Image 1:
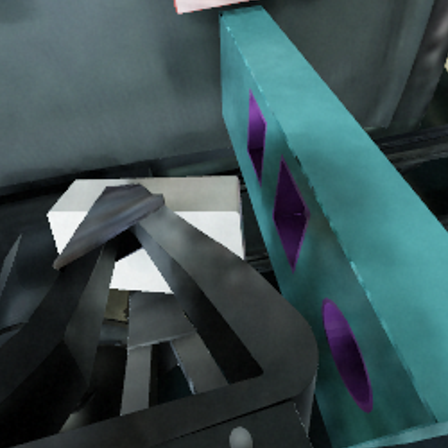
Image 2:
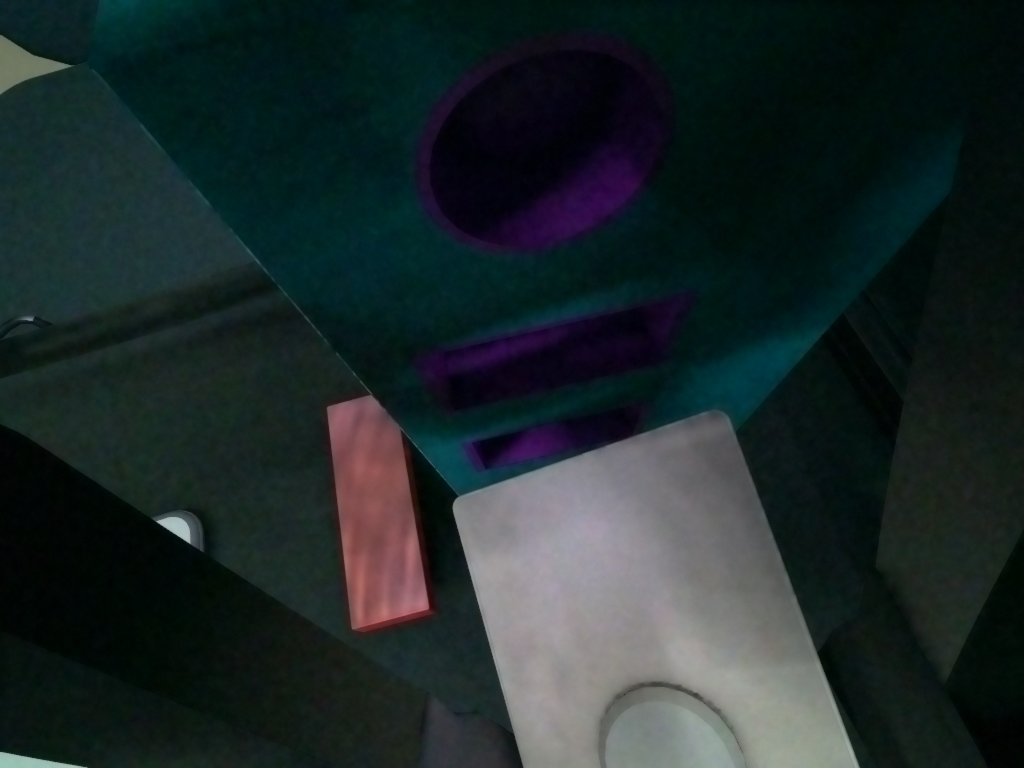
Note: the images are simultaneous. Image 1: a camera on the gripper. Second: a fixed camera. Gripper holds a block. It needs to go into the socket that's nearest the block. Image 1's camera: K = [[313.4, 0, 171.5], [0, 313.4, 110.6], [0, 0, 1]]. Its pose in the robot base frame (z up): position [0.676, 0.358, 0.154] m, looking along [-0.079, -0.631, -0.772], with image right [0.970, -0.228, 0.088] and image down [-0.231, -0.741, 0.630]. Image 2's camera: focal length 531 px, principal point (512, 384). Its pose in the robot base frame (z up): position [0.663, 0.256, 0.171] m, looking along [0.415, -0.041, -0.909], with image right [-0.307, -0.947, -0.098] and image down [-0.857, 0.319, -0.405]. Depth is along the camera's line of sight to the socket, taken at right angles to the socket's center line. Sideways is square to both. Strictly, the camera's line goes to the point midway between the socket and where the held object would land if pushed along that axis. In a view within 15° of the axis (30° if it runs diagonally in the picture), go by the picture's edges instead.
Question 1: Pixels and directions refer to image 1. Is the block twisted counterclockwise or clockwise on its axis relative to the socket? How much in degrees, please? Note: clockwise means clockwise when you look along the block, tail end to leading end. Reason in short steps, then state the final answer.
Across its leading end, its midline runs from (242, 193) to (246, 274)
Matched to the socket, that would run from (243, 208) to (245, 258)
So it's rolled about 21° counterclockwise
So: 21° counterclockwise
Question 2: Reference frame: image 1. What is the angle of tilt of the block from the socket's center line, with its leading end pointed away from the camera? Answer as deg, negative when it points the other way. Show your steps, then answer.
If it were straight, the block would be seen about 82° from end-on
It's seen about 90° from end-on
Its tail end leans 90 - 82 = 8° away from the camera, so its leading end points towards the camera
So: -8
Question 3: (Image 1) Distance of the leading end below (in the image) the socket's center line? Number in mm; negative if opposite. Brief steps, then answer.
Leading end at (244, 236), socket at (287, 216)
Gap along the axis ≈ 17.5 mm
Pushed straight in, it lands at (291, 229)
Its miss has a component of 13.6 px down in the image
Scale that way ≈ 2.91 px/mm
Offset = 13.6 / 2.91 = 4.7 mm
So: 4.7
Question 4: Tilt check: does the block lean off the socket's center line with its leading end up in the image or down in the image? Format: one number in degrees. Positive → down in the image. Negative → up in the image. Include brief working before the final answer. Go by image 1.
Leading end at (244, 236)
50 mm back along its center line: (117, 231)
If it were straight, that would be at (111, 255)
The difference has a component of 23.5 px up in the image
At about 2.77 px/mm, that's 23.5 / 2.77 = 8.5 mm
Its tail end leans asin(8.5 / 50) = 10° that way, so its leading end points down in the image
So: 10
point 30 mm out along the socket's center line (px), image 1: (208, 227)
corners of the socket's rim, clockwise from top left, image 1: (282, 160), (308, 214), (292, 268), (273, 217)
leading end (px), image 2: (595, 449)
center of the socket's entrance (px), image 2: (554, 360)
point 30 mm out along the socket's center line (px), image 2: (605, 543)
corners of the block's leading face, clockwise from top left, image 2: (451, 488), (724, 405), (725, 413), (510, 478)
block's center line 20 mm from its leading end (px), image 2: (639, 589)
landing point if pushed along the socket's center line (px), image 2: (565, 346)
